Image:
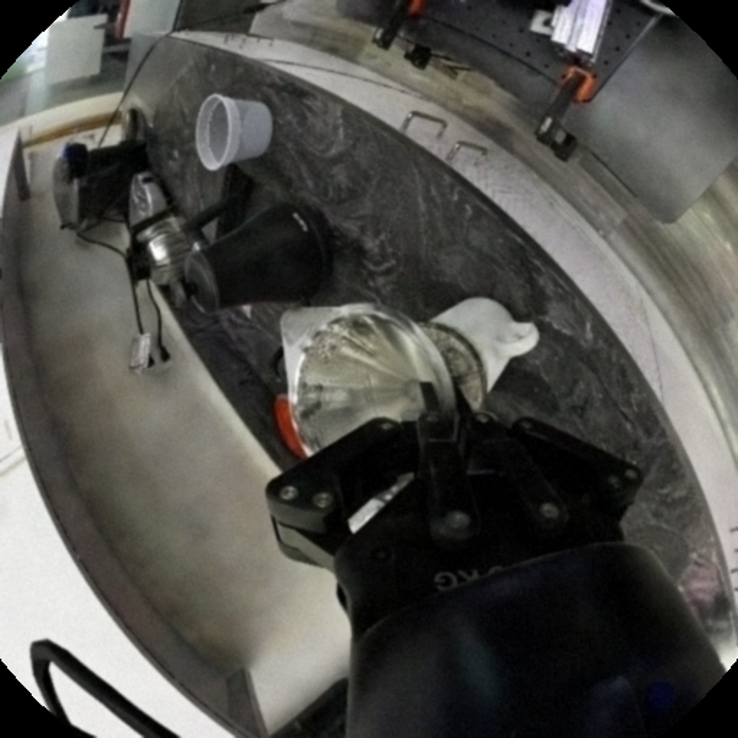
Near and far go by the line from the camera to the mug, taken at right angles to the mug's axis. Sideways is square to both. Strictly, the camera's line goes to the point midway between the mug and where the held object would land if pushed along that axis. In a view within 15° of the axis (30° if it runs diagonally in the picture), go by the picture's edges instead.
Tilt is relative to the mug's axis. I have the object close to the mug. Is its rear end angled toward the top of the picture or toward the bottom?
Top
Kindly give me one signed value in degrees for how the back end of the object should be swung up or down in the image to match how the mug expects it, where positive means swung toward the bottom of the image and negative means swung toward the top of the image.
+11°
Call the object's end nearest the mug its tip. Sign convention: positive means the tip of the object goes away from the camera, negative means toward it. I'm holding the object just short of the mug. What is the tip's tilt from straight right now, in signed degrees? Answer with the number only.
24
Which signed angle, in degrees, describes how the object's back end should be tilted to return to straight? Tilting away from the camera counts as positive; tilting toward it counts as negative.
+24°
